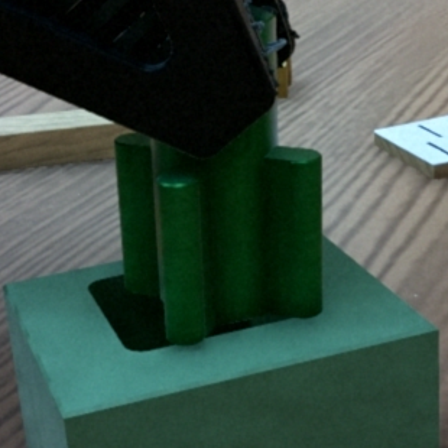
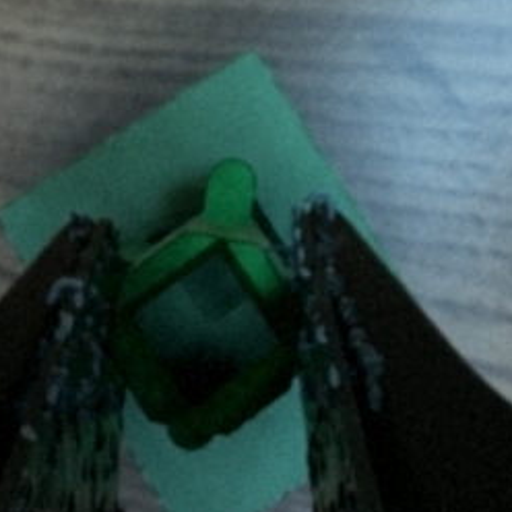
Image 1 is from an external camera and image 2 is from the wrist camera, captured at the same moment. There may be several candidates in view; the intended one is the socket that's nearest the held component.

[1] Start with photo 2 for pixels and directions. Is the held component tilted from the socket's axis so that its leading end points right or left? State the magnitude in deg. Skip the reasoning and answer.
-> 0°

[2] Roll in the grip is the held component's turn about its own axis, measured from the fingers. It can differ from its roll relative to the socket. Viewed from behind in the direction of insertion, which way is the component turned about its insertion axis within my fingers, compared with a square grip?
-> Anticlockwise

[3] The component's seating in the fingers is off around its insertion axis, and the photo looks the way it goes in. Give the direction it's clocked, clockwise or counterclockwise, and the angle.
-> counterclockwise, 32°

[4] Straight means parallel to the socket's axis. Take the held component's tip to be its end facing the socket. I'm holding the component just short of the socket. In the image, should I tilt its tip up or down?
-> Up

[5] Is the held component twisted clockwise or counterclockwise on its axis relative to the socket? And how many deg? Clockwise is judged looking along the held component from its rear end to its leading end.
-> counterclockwise, 3°

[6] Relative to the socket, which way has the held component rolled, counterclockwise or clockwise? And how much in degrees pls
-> counterclockwise, 3°

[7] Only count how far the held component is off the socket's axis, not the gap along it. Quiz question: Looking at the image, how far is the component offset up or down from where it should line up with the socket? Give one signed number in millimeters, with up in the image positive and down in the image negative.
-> +5 mm

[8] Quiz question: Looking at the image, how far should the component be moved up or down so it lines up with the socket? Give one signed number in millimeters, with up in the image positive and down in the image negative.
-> -5 mm
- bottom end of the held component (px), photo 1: (220, 298)
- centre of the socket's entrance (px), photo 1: (189, 298)
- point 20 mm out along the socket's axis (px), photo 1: (179, 183)
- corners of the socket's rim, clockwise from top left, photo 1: (83, 282), (240, 249), (306, 315), (129, 355)
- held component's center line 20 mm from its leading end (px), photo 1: (216, 182)
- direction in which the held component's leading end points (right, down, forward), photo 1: [0.06, 0.92, 0.38]
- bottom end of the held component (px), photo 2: (218, 275)
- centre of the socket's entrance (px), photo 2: (212, 312)
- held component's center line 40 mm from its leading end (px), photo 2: (207, 321)
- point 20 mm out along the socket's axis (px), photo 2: (206, 343)
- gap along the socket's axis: 1 mm
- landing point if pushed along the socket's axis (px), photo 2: (218, 274)
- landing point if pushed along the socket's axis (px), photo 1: (221, 301)

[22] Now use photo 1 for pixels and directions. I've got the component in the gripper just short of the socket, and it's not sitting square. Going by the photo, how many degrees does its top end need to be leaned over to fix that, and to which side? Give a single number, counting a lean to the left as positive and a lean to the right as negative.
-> 2°

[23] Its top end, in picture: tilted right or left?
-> right
